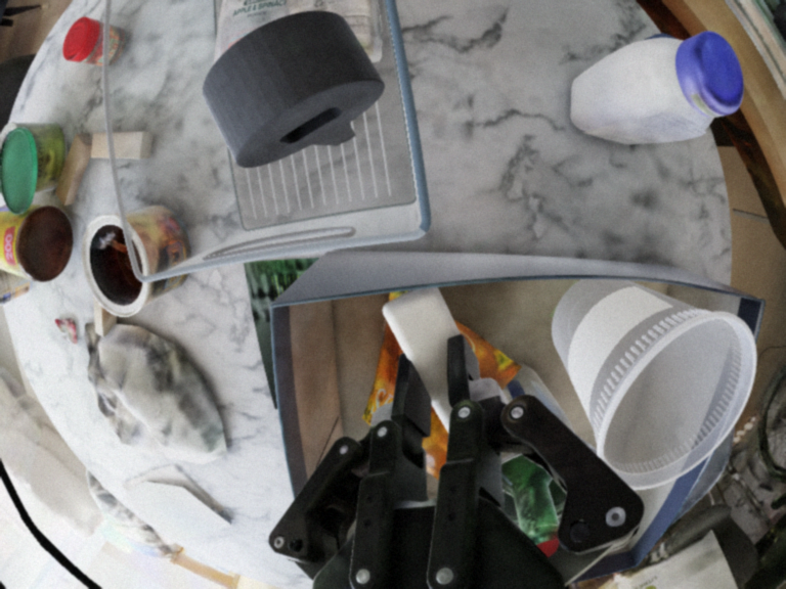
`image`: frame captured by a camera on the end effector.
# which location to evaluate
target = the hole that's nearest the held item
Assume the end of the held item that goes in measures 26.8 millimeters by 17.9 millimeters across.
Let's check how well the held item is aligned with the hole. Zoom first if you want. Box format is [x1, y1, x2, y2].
[100, 0, 550, 450]
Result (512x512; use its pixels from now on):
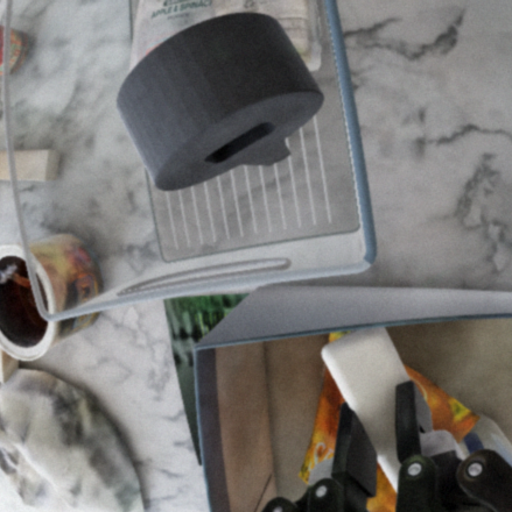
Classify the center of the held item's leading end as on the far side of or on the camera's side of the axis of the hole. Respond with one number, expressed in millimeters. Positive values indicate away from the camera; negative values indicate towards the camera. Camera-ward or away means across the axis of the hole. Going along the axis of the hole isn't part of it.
-18.7
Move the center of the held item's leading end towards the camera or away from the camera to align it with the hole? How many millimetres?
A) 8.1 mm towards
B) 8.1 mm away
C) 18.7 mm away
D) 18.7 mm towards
C
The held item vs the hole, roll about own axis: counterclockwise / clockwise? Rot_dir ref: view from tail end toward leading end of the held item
clockwise
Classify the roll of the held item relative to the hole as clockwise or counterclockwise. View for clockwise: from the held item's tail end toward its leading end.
clockwise
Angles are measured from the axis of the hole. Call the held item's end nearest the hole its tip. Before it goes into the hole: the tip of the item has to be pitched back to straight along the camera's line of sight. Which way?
Toward the lens
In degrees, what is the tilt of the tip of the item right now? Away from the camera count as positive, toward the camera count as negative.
+4°
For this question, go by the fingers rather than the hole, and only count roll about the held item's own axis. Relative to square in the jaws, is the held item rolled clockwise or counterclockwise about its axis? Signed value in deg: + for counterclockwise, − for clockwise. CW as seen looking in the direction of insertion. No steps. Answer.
-28
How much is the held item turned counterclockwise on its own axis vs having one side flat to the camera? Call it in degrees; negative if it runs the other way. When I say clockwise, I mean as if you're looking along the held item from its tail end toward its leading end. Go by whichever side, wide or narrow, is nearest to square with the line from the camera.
-7
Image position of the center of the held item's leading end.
(348, 334)
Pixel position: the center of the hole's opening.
(240, 143)
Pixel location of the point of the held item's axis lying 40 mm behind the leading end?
(390, 417)
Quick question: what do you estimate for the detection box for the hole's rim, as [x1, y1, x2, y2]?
[201, 119, 277, 163]
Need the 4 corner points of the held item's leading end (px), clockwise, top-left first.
(318, 346), (370, 318), (381, 322), (324, 353)
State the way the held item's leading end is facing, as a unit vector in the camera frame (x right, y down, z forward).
[-0.45, -0.87, -0.20]
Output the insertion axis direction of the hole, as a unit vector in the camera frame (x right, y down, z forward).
[-0.46, -0.84, -0.27]
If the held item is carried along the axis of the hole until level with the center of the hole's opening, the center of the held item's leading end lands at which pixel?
(237, 131)
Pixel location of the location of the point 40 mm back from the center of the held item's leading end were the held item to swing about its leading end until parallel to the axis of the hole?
(390, 413)
